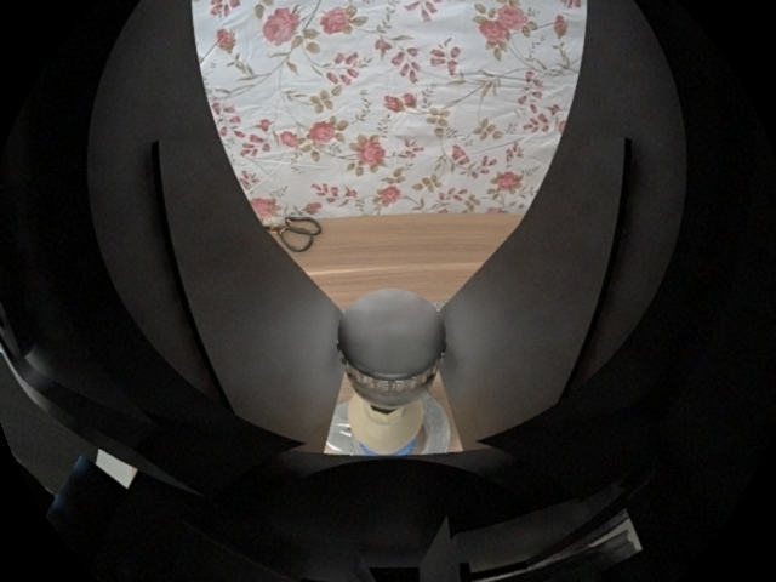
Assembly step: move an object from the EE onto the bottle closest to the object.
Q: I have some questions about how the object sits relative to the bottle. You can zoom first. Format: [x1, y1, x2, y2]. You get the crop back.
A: [330, 260, 500, 430]
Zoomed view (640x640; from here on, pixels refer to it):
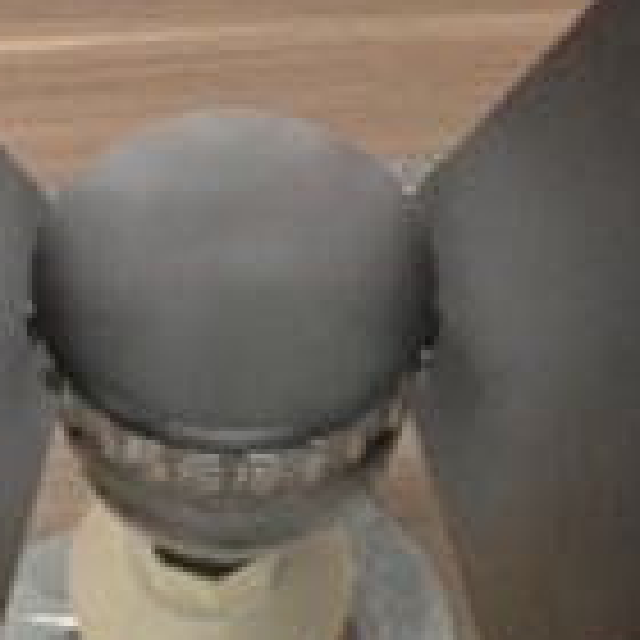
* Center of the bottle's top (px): [211, 510]
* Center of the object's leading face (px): [233, 408]
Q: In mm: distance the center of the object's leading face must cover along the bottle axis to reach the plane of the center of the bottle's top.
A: Unclear when looking along the axis: roughly 69 to 88 mm. A side view would help.
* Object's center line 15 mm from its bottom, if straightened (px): [234, 353]
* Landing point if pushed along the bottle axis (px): [229, 551]
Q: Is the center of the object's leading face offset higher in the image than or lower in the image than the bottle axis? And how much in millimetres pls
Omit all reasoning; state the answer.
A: 7 mm lower
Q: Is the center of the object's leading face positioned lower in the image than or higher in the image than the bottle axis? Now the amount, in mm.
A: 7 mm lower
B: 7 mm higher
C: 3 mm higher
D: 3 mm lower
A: A
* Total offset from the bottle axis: 8 mm
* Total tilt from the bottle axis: 5 deg
